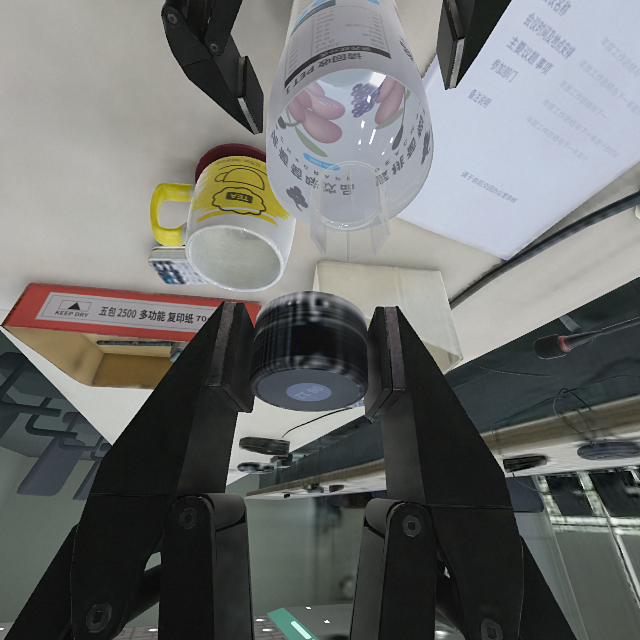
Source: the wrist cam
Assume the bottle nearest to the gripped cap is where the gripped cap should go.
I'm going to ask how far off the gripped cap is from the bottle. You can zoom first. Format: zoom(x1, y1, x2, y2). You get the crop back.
zoom(160, 130, 480, 450)
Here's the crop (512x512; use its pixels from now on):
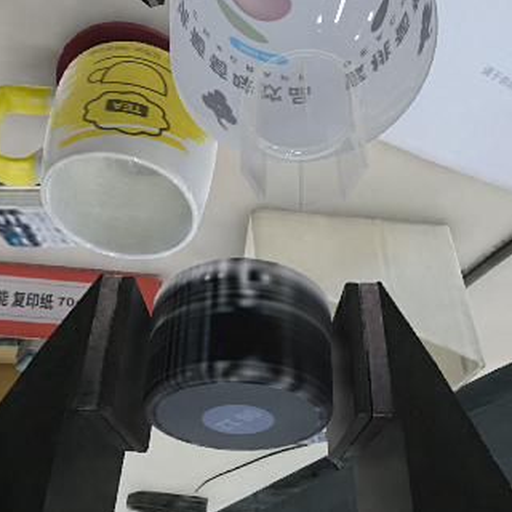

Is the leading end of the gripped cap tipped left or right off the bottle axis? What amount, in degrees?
0.2 deg left

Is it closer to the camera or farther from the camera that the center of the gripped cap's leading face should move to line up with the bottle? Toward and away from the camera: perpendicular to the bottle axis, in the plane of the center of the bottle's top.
closer

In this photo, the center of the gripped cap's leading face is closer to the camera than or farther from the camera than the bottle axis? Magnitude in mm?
4.7 mm farther

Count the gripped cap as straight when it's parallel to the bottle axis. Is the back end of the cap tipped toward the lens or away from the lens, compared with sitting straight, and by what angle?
Toward the lens, 4.7°

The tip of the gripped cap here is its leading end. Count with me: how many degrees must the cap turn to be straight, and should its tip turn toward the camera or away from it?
4.7 degrees, toward the camera.

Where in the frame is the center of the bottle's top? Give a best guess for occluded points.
x=304, y=168

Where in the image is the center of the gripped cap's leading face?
x=241, y=314

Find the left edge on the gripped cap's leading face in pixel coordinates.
x=154, y=315

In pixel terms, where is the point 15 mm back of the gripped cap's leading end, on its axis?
x=238, y=389

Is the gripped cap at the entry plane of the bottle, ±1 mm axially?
no

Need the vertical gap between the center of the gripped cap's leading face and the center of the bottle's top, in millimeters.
32.0

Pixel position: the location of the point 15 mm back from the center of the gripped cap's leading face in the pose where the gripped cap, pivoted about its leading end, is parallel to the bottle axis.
x=239, y=393

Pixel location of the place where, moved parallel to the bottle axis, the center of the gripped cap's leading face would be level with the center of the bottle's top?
x=246, y=186

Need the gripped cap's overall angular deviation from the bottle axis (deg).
4.7
